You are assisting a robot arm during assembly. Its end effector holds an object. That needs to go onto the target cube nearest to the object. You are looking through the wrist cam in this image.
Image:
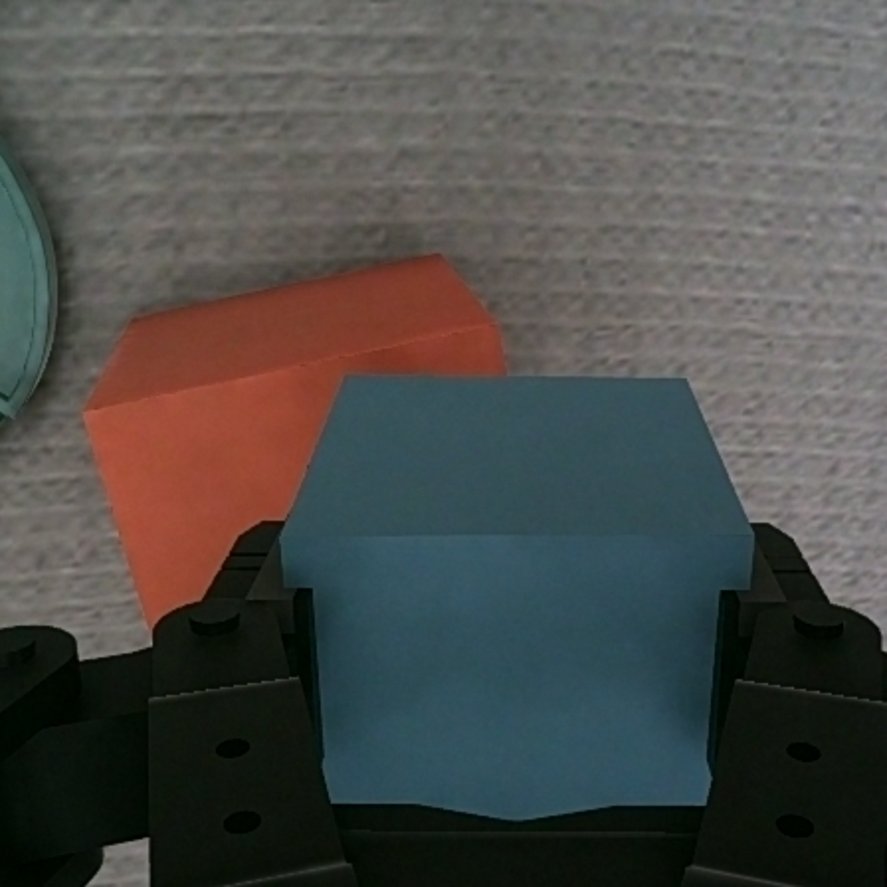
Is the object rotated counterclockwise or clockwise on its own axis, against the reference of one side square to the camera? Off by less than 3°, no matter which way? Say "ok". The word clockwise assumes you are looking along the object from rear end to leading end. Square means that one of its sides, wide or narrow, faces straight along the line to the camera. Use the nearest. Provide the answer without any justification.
ok

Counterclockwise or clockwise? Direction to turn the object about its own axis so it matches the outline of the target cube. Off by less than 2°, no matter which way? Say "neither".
counterclockwise

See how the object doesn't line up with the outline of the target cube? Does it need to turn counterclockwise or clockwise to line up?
counterclockwise

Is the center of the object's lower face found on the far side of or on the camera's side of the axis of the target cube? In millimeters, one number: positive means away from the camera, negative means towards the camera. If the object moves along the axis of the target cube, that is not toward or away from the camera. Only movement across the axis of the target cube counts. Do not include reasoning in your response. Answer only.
-6.6
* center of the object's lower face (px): [514, 530]
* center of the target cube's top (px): [338, 553]
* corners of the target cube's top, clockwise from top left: [78, 411], [500, 321], [561, 673], [189, 768]
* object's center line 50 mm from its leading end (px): [514, 729]
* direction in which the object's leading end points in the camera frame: [0.01, -0.38, 0.93]
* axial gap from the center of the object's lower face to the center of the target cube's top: 27.2 mm
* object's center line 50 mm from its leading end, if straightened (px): [601, 700]
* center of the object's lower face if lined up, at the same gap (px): [348, 624]
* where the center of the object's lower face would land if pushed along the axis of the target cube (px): [483, 471]
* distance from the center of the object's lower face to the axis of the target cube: 29.1 mm
